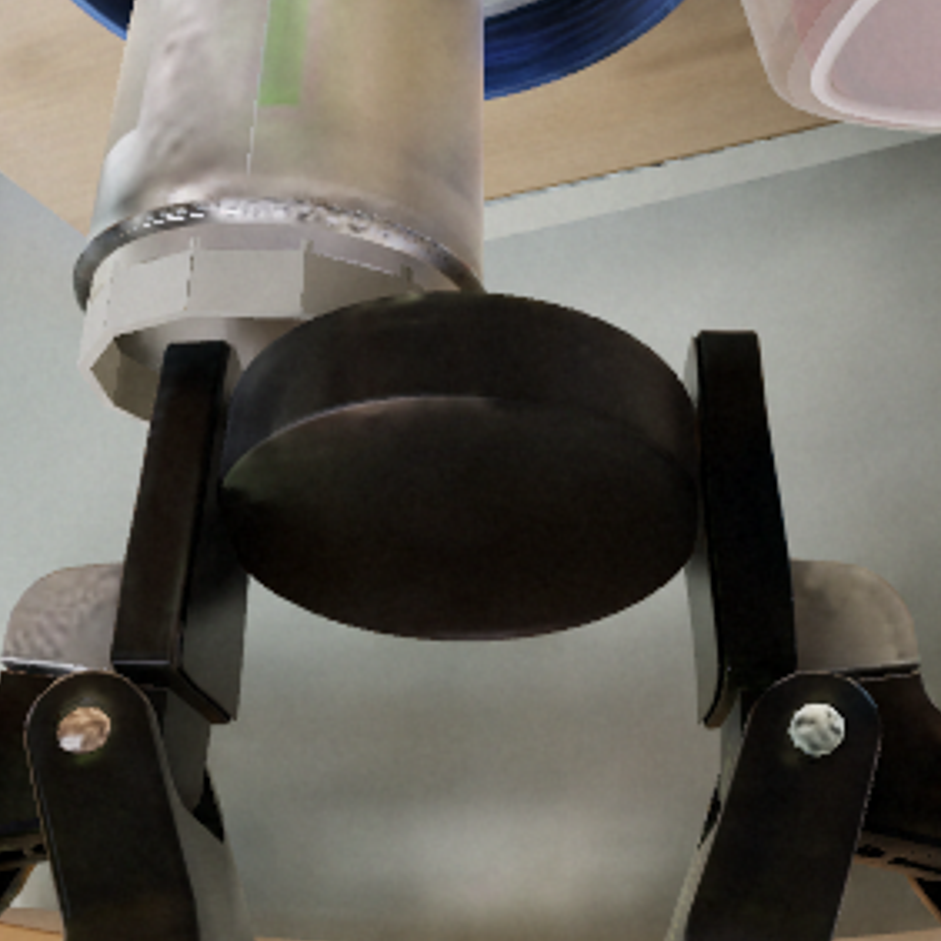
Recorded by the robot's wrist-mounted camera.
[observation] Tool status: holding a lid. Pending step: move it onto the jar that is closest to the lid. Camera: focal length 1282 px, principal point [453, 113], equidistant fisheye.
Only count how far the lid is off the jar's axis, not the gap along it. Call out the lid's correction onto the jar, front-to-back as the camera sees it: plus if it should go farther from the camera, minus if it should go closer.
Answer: +4.8 mm

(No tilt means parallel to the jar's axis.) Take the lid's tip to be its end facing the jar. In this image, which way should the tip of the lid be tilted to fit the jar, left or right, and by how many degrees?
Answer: Left, 2 degrees

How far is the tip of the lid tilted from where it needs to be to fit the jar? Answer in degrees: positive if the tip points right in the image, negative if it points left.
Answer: +2°

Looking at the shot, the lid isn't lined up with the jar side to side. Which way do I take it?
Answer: Left

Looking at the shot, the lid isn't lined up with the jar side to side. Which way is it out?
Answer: Right

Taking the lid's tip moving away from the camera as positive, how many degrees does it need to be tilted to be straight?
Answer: -14°

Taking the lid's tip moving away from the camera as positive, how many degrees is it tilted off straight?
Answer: 14°
